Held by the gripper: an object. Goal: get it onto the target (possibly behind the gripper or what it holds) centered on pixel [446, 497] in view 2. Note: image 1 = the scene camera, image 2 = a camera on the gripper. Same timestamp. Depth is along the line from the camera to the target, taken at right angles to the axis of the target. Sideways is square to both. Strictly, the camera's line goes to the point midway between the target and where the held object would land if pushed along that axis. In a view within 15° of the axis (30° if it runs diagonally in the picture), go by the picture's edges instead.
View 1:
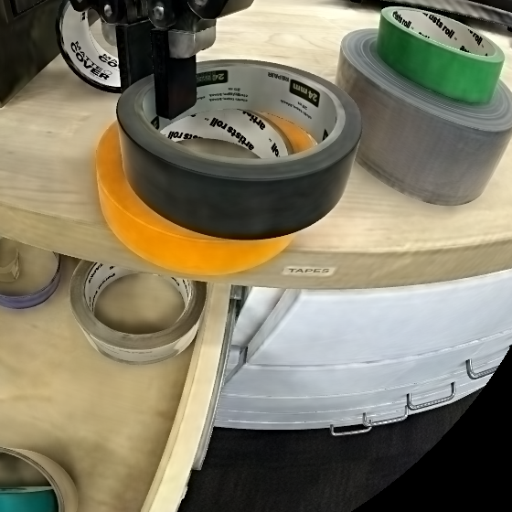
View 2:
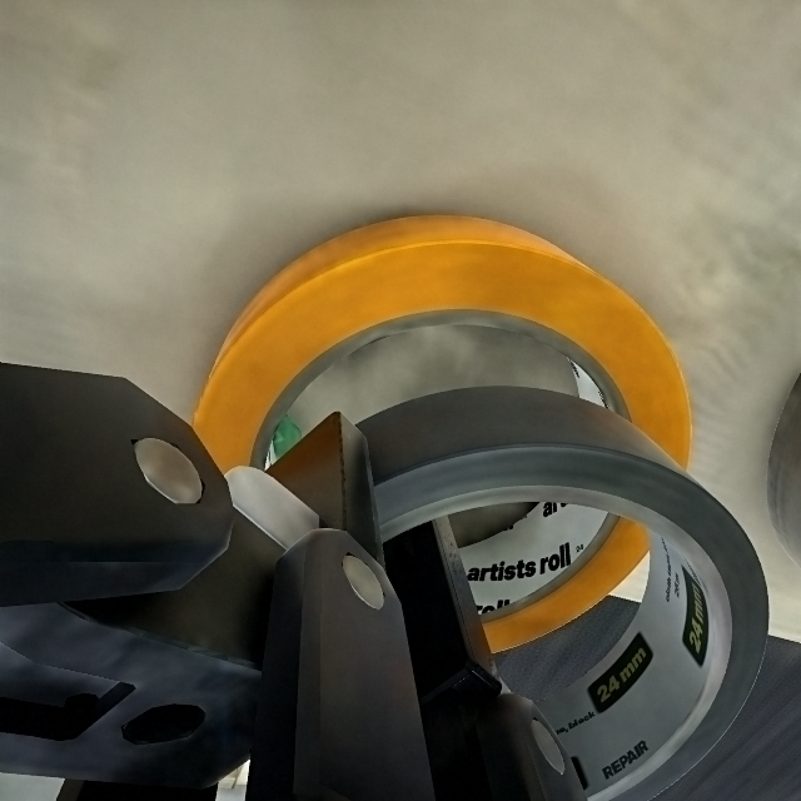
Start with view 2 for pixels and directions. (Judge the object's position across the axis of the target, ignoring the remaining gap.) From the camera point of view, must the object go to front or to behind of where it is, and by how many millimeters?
To front, 19 mm
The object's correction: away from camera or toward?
Toward the camera.
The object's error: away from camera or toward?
Away from the camera.
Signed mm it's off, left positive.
-1 mm
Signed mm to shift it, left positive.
1 mm
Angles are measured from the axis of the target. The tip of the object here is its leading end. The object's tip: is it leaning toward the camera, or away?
away
